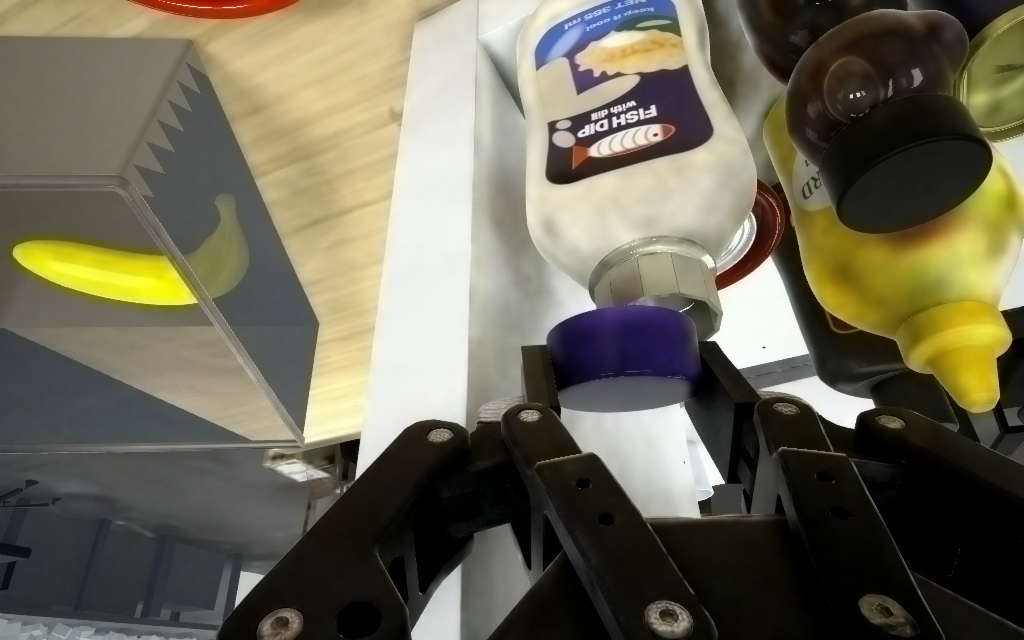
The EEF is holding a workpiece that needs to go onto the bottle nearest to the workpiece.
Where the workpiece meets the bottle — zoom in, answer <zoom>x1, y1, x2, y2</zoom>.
<zoom>440, 190, 800, 550</zoom>
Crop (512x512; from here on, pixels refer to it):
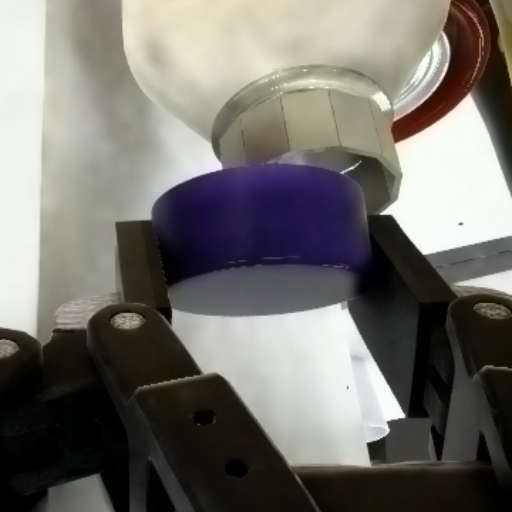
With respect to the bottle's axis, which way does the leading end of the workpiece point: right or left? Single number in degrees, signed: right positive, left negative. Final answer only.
+2.8
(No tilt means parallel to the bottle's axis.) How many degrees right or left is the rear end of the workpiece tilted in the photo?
2.8° left.
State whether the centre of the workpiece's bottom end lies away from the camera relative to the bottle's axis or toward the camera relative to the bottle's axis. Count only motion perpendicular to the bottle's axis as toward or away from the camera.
Toward
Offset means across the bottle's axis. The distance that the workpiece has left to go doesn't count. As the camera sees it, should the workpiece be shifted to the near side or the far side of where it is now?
the far side
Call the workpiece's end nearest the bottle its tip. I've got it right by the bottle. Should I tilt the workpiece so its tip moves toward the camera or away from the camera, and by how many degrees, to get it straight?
Tip away from the camera, 11.8°
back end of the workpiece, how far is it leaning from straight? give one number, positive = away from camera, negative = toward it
+11.8°
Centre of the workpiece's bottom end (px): (253, 204)
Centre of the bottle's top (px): (312, 197)
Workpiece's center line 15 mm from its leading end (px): (261, 279)
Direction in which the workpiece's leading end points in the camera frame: [-0.03, -0.93, 0.36]
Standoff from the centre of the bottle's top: 7.7 mm
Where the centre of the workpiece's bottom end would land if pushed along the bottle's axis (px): (248, 170)
